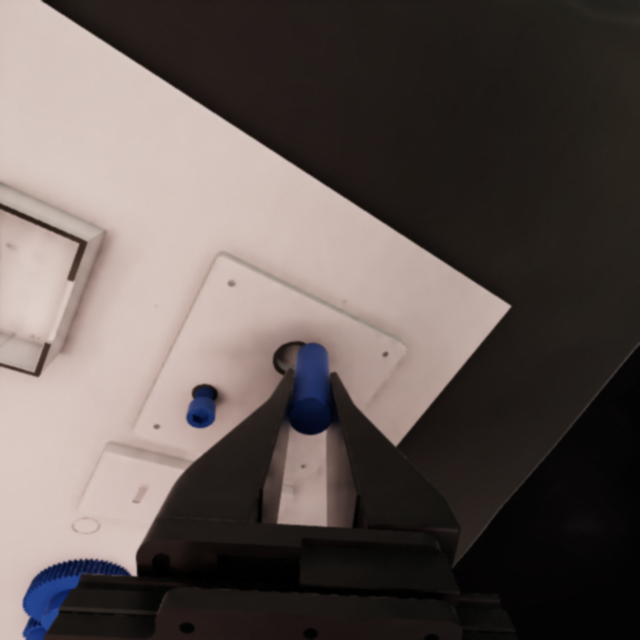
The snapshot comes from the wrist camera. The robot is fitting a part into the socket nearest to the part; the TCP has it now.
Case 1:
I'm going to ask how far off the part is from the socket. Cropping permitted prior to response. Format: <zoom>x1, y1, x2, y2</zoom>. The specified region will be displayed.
<zoom>220, 270, 380, 430</zoom>
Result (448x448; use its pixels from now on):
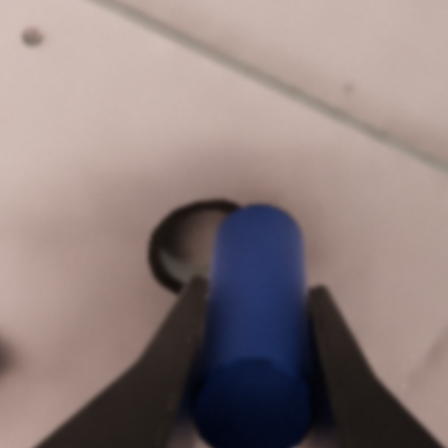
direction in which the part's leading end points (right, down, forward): [-0.01, -0.34, 0.94]
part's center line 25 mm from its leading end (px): (256, 316)

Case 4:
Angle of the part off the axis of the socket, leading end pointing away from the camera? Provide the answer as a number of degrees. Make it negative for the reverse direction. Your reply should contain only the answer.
8.7

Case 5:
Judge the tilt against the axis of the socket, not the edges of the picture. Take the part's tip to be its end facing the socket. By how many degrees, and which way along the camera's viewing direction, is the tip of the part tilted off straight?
8.7° away from the camera
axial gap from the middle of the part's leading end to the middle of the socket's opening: 7.1 mm
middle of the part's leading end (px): (259, 244)
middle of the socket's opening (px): (206, 250)

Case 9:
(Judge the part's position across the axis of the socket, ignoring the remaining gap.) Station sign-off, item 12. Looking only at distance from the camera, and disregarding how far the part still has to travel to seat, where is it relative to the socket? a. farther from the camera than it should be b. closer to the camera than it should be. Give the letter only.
b

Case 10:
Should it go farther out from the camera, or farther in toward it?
Farther out from the camera, 3.0 mm.
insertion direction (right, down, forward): [-0.19, -0.44, 0.88]
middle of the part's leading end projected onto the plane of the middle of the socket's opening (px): (252, 223)
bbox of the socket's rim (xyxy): [160, 210, 252, 288]
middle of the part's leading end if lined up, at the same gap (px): (211, 272)

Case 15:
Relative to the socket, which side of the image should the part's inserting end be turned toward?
Left

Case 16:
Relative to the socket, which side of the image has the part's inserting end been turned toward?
Right
